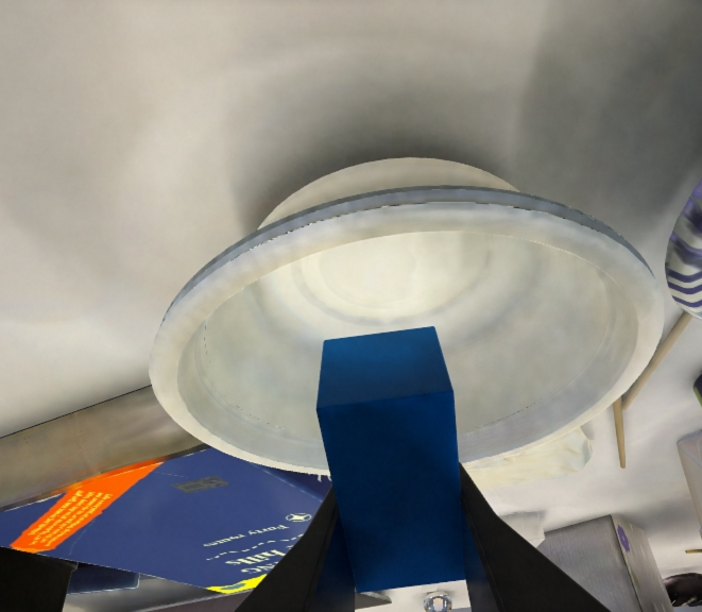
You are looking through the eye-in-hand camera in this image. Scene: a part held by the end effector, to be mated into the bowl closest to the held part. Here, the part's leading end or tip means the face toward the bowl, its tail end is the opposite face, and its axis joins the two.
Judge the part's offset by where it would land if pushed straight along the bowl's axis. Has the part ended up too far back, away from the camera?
No
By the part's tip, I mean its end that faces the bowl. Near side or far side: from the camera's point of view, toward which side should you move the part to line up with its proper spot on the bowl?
Far side
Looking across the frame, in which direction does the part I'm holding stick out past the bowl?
To the left.
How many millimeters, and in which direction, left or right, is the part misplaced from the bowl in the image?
6.5 mm, left
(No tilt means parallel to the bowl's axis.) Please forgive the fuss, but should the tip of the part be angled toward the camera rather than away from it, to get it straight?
Yes
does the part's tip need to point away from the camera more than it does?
no
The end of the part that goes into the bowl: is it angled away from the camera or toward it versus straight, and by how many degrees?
Away from the camera, 26°
